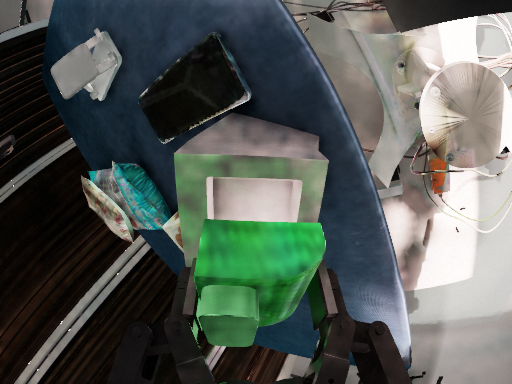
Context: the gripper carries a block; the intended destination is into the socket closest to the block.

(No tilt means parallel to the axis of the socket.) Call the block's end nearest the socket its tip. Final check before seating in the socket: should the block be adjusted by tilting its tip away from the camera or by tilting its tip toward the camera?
It should be adjusted by tilting its tip 15° away from the camera.
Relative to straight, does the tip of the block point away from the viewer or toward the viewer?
toward
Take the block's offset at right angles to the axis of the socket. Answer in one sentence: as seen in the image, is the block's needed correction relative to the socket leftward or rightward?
Its needed correction is leftward.
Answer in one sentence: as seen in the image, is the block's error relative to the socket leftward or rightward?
Its error is rightward.
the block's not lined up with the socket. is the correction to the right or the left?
to the left
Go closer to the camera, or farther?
Closer.
